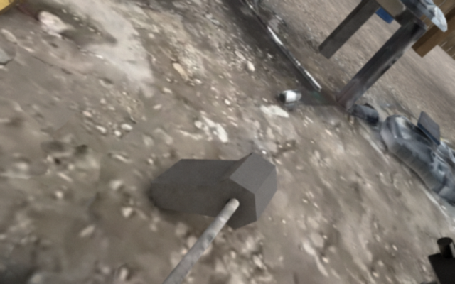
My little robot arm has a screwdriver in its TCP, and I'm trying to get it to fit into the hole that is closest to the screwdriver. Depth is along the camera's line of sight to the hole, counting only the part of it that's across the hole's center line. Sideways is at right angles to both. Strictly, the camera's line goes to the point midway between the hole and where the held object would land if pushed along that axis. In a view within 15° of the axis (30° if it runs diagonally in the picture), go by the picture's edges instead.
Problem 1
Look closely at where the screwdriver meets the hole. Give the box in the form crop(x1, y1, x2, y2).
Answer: crop(160, 140, 260, 240)
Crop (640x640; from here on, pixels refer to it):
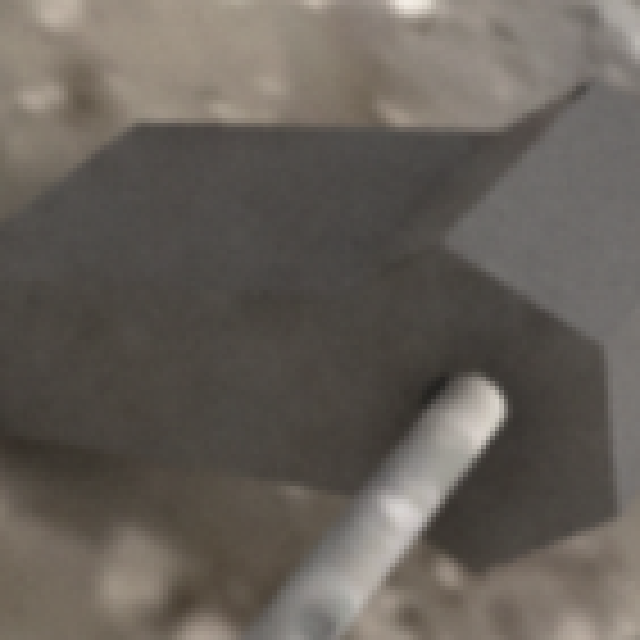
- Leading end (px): (474, 403)
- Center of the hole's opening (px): (459, 413)
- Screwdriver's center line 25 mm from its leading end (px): (394, 503)
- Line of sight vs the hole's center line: 37°
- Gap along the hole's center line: 3.2 mm
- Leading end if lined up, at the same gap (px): (449, 425)
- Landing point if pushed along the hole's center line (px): (484, 391)
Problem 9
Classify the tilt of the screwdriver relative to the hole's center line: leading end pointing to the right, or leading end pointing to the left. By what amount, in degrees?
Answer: 0°
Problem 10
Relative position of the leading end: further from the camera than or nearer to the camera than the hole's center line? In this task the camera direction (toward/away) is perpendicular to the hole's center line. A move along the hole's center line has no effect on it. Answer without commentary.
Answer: Nearer
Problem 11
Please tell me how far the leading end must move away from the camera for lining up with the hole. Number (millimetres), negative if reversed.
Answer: 5.2
